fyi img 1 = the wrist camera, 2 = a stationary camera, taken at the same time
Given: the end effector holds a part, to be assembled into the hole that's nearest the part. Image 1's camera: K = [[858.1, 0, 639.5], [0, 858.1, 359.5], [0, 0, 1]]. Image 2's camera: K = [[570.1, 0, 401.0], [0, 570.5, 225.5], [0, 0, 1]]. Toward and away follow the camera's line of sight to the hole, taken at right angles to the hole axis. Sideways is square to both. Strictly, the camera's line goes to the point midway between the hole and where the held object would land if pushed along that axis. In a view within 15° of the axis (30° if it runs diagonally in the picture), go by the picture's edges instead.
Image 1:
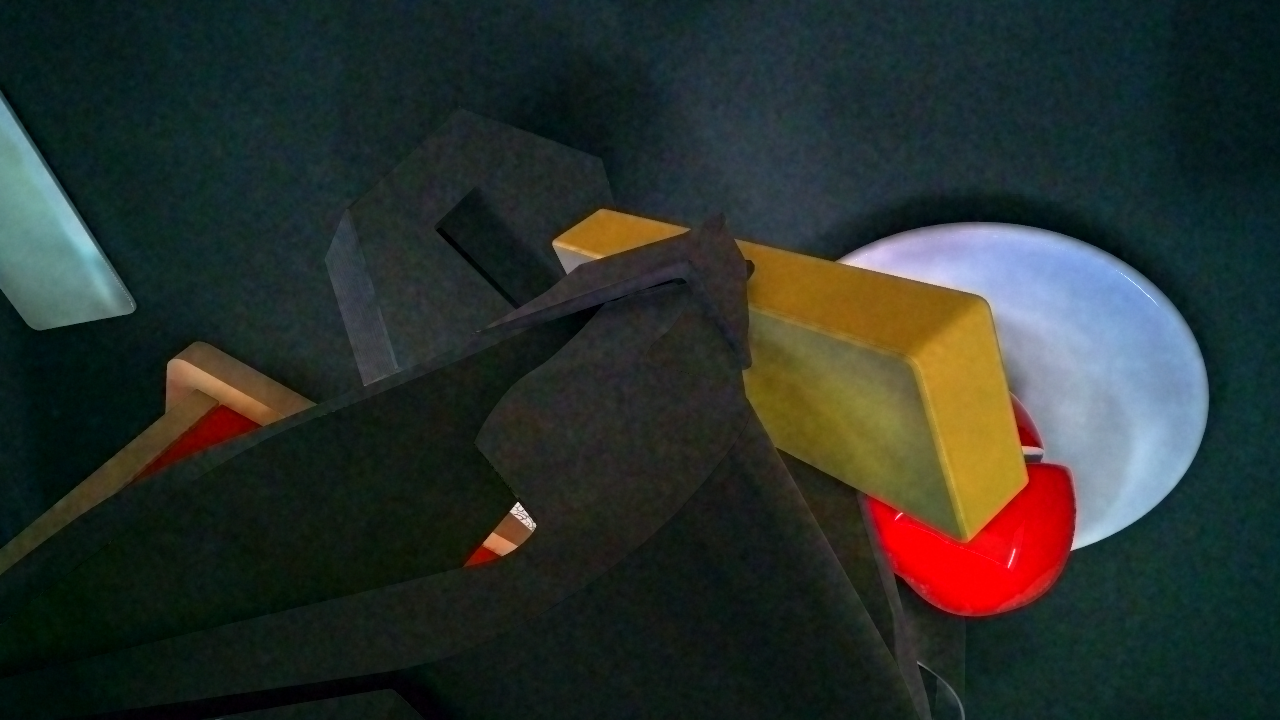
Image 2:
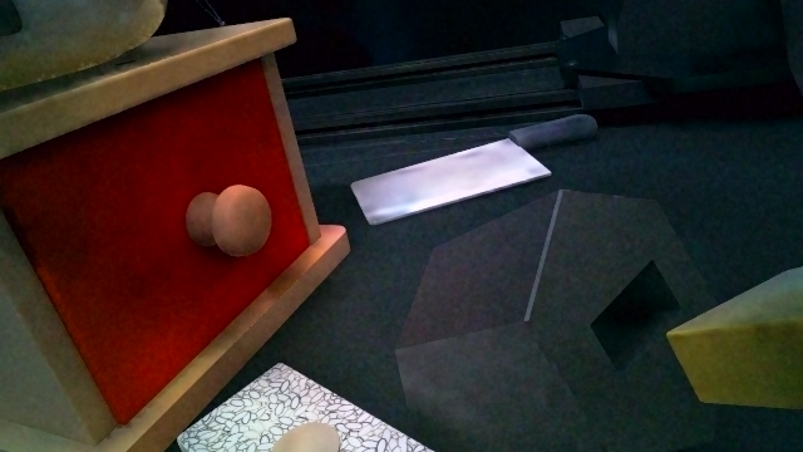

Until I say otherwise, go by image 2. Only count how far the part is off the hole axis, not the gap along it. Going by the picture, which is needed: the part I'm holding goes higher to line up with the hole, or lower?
higher

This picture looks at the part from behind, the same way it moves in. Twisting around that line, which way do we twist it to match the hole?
Counterclockwise.

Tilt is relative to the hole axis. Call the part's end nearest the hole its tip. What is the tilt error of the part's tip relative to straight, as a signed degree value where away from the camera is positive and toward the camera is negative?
+21.4°

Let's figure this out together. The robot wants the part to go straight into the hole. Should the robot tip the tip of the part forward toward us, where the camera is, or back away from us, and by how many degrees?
Forward toward us, 21.4 degrees.

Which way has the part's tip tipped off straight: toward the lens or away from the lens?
Away from the lens, by 21.4°.

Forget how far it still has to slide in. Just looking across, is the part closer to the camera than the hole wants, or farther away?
closer

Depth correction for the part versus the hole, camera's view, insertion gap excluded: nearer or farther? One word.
farther

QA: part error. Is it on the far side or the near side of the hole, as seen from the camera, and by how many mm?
Near side, 12.9 mm
